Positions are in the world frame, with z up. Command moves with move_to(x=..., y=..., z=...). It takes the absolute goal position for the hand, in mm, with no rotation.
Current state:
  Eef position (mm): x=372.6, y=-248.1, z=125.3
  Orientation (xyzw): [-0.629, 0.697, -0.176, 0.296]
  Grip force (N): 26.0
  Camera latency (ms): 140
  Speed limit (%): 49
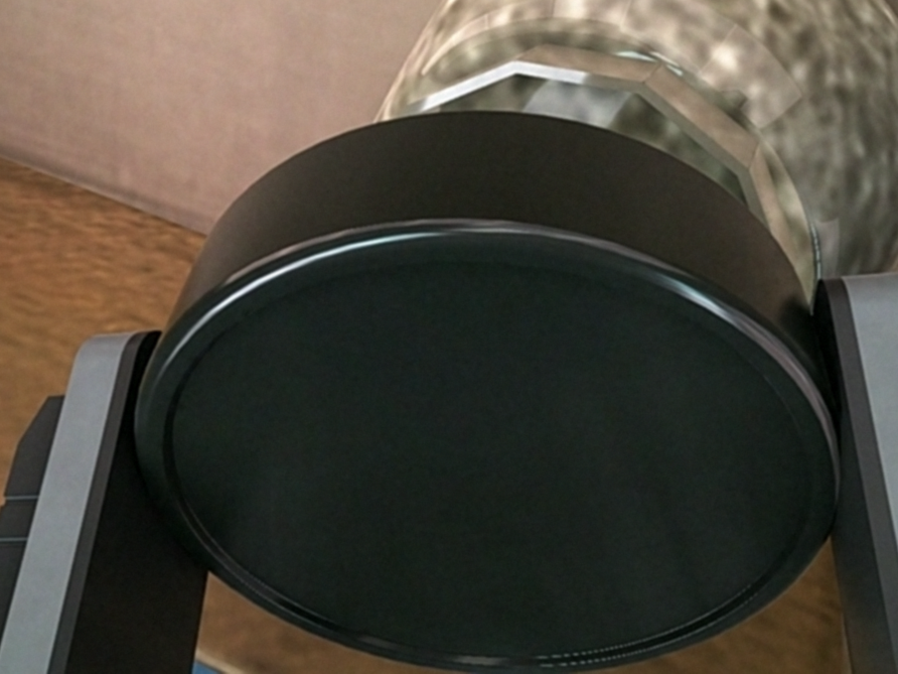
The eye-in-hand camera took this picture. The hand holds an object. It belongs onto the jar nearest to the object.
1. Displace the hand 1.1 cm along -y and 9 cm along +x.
move_to(x=462.6, y=-259.1, z=125.3)

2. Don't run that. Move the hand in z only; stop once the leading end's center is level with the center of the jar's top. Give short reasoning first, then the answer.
Now at x=372.6, y=-248.1, z=125.3
Move by x=0.0, y=0.0, z=-23.2
x: 372.6 + 0.0 = 372.6
y: -248.1 + 0.0 = -248.1
z: 125.3 - 23.2 = 102.1
Final answer: move_to(x=372.6, y=-248.1, z=102.1)

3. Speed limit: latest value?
49%
